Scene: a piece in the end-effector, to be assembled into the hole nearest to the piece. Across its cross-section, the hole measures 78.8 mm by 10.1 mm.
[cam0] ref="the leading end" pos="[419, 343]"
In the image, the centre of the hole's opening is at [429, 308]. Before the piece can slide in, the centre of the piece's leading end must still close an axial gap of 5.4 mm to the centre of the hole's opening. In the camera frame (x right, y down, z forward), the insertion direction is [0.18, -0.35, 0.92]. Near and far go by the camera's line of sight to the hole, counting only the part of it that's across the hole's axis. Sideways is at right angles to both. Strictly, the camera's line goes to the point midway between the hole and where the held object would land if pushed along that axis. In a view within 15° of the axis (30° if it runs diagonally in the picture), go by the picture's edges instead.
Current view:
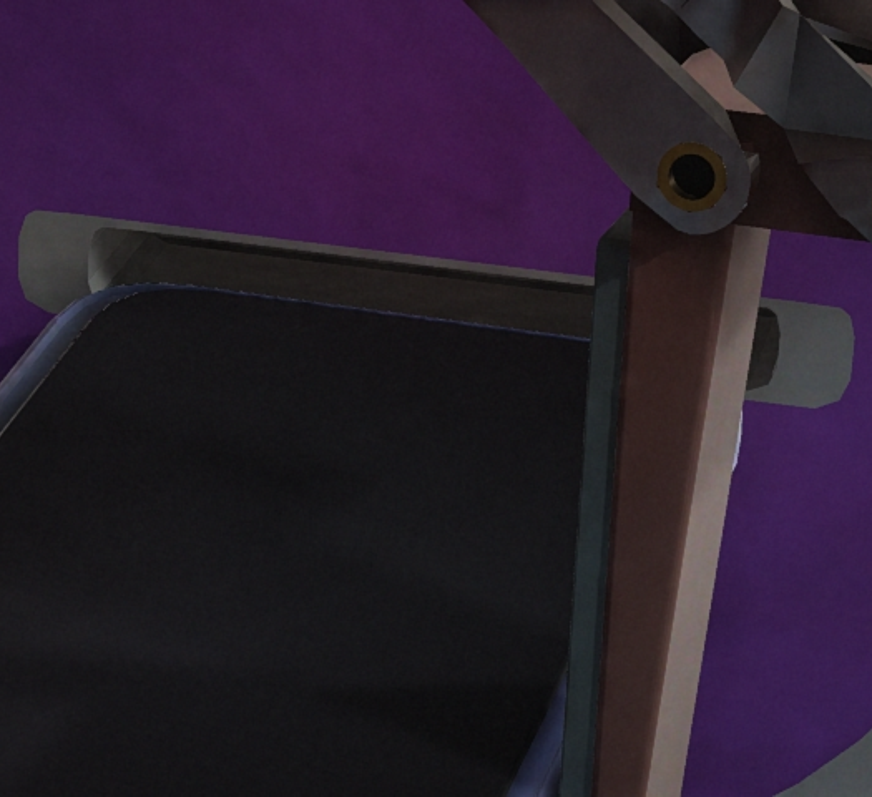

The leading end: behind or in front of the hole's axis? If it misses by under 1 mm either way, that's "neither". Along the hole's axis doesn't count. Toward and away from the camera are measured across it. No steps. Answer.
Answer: Behind
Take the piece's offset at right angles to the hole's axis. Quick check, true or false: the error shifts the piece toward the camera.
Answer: False
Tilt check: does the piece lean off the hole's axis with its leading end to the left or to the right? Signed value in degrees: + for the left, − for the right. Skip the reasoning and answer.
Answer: -1
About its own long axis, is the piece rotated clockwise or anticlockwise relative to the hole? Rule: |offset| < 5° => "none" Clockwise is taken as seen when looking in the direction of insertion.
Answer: none
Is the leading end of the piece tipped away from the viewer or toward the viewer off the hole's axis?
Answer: Toward
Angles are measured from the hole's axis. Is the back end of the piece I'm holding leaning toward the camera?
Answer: No.
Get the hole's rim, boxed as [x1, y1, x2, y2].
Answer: [88, 227, 780, 386]
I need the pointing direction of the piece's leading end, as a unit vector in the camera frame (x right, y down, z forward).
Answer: [0.26, -0.46, 0.85]
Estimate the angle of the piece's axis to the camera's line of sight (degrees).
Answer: 32
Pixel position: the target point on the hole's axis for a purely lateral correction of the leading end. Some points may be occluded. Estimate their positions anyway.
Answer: [419, 324]
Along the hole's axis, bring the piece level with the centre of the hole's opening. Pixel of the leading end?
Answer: [428, 327]
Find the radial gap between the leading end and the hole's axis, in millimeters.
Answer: 2
